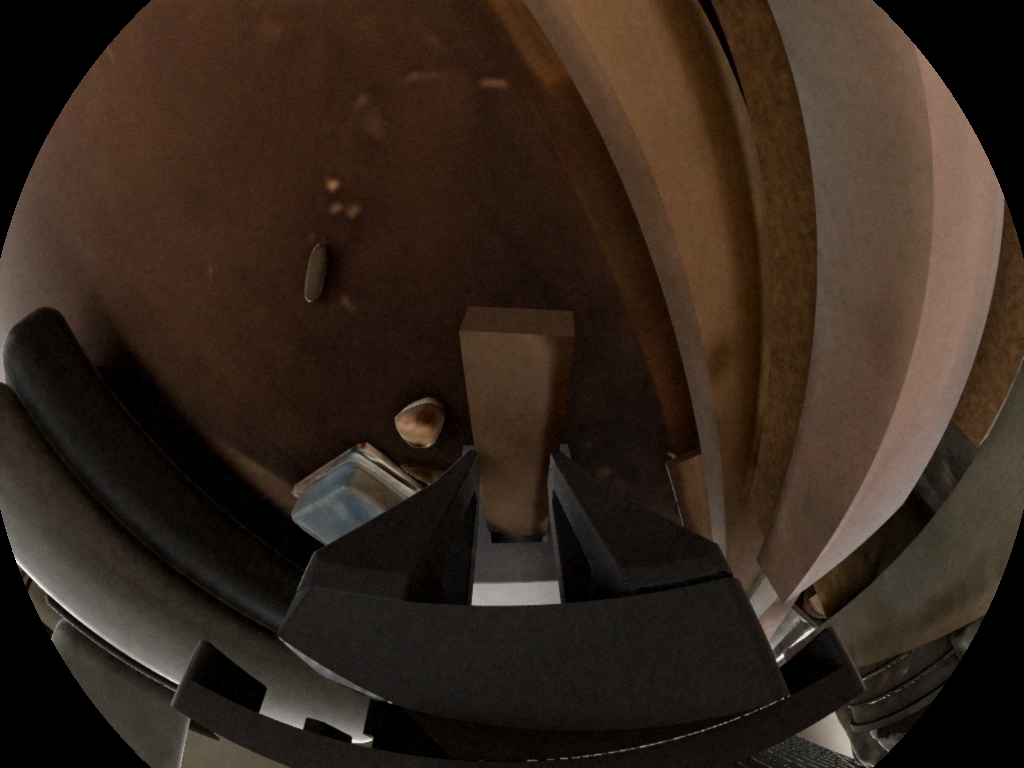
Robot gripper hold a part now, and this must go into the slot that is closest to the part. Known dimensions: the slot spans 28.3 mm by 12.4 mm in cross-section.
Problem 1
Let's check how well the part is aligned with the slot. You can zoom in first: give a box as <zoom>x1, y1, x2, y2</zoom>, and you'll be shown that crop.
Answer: <zoom>360, 340, 640, 620</zoom>
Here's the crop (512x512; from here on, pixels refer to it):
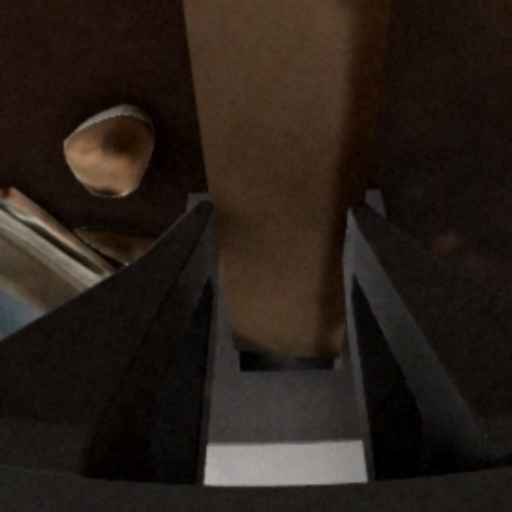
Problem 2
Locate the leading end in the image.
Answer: (288, 335)
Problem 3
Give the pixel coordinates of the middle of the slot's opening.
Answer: (289, 351)
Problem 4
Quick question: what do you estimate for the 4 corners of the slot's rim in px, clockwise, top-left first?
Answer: (237, 334), (338, 331), (343, 368), (237, 371)
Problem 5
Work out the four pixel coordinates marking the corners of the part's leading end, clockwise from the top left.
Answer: (240, 311), (342, 320), (339, 358), (234, 349)
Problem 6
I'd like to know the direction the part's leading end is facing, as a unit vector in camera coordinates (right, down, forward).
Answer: [0.01, 0.73, 0.68]
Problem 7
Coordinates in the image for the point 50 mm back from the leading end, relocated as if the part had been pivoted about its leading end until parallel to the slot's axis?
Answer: (293, 201)
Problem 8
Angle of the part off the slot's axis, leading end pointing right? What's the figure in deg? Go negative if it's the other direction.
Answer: +1
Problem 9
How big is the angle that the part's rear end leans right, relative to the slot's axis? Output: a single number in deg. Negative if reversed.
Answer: -1
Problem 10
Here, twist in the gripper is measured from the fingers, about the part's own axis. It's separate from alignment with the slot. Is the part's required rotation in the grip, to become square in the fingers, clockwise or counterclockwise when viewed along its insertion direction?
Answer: Counterclockwise
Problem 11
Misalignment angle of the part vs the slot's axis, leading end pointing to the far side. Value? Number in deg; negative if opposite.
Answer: +9
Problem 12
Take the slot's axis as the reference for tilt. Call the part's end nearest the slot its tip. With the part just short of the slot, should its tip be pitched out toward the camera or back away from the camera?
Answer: Out toward the camera
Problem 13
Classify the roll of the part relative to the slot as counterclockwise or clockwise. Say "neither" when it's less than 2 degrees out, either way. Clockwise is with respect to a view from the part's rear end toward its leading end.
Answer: clockwise
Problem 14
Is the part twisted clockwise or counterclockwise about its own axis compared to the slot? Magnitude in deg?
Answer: clockwise, 8 degrees
